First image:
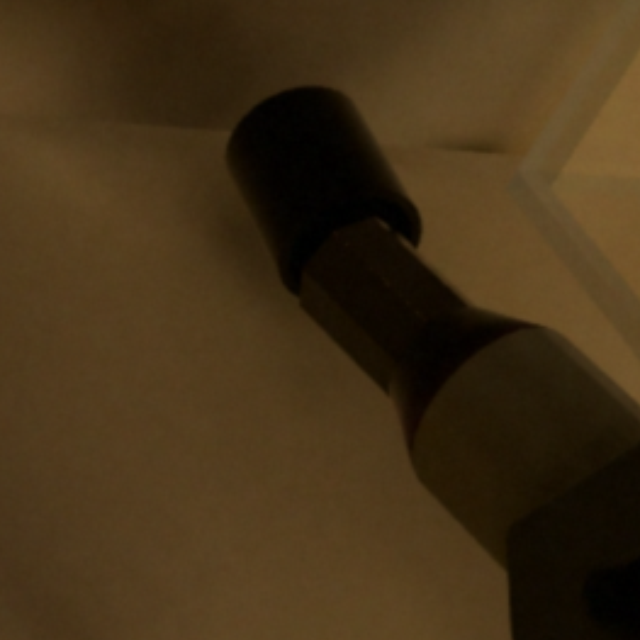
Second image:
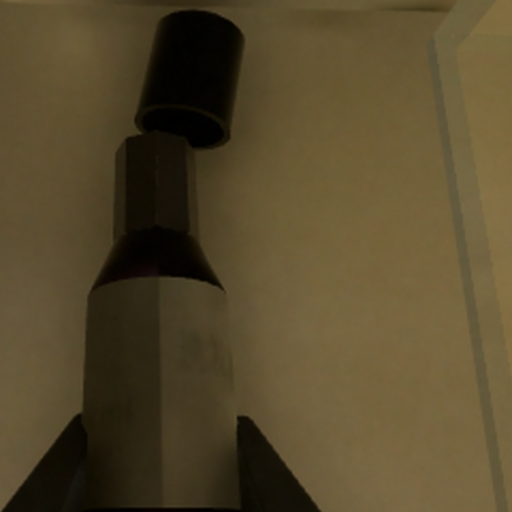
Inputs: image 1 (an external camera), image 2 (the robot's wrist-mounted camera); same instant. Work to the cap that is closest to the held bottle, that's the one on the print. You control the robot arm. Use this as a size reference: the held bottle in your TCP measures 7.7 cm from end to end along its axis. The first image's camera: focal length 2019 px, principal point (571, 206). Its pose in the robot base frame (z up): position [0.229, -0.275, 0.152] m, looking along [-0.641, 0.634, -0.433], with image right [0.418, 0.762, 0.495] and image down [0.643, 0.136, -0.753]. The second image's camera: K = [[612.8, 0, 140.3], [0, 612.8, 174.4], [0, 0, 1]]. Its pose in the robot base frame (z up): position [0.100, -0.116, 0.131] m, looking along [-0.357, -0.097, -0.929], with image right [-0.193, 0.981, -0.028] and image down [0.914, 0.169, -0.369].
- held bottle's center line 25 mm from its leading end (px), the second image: (156, 266)
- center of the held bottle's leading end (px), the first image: (349, 269)
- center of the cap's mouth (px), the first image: (351, 247)
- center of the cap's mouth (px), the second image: (182, 128)
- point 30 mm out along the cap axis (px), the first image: (433, 400)

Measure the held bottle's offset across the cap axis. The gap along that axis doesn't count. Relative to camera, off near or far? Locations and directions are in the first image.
Near

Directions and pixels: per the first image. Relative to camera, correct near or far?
Far

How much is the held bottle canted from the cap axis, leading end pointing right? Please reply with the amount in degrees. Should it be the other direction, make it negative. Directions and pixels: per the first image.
-14

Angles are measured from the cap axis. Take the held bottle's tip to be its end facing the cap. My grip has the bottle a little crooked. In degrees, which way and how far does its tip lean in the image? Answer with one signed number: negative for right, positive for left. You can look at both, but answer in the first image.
14°
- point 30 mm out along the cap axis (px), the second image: (156, 263)
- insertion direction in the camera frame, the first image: [-0.42, -0.64, 0.64]
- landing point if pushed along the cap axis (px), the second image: (161, 121)
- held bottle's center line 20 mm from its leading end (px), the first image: (438, 356)
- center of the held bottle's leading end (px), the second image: (155, 153)
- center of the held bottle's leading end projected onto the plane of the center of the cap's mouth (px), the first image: (329, 232)
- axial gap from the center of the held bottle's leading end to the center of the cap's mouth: 7.5 mm

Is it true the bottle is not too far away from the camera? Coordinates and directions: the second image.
Yes

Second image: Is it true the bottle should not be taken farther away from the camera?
No
